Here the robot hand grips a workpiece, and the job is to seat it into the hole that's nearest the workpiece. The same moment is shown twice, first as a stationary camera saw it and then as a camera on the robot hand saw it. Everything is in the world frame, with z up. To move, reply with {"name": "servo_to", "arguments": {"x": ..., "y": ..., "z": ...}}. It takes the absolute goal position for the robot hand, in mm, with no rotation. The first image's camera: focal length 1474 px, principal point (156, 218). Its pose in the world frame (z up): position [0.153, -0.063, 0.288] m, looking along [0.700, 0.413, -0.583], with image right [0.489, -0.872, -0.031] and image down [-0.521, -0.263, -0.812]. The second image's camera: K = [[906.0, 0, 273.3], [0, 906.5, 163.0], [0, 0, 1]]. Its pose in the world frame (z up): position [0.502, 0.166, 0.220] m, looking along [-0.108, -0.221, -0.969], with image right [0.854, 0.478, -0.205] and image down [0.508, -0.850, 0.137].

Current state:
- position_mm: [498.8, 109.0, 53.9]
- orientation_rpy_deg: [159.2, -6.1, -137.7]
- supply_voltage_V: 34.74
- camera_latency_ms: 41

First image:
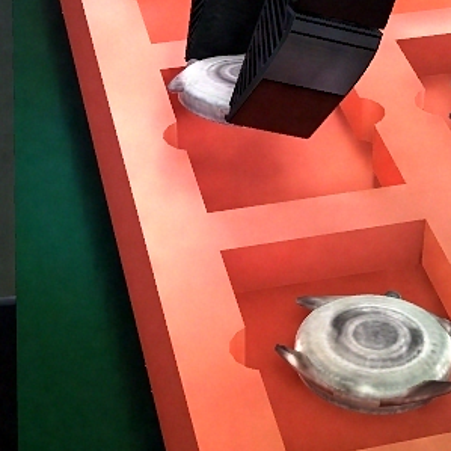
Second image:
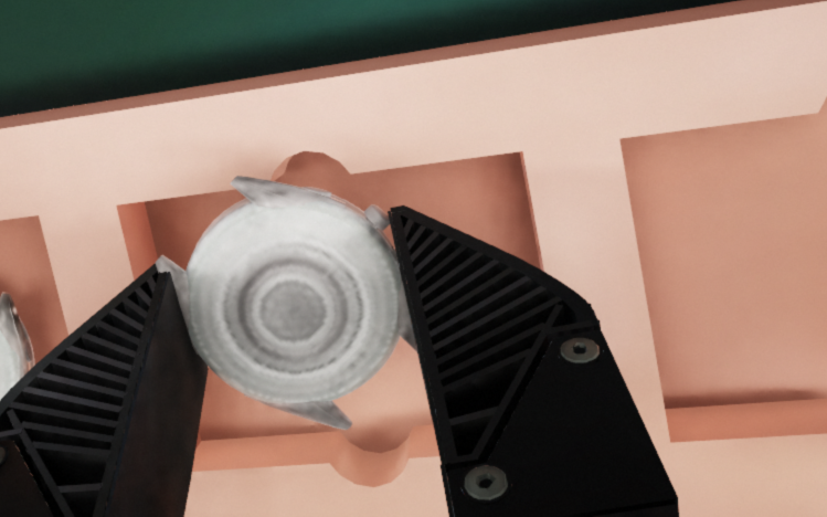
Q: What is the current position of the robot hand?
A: [498.8, 109.0, 53.9]
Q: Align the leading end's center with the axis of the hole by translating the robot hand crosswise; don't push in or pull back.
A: {"name": "servo_to", "arguments": {"x": 509.6, "y": 104.1, "z": 53.9}}
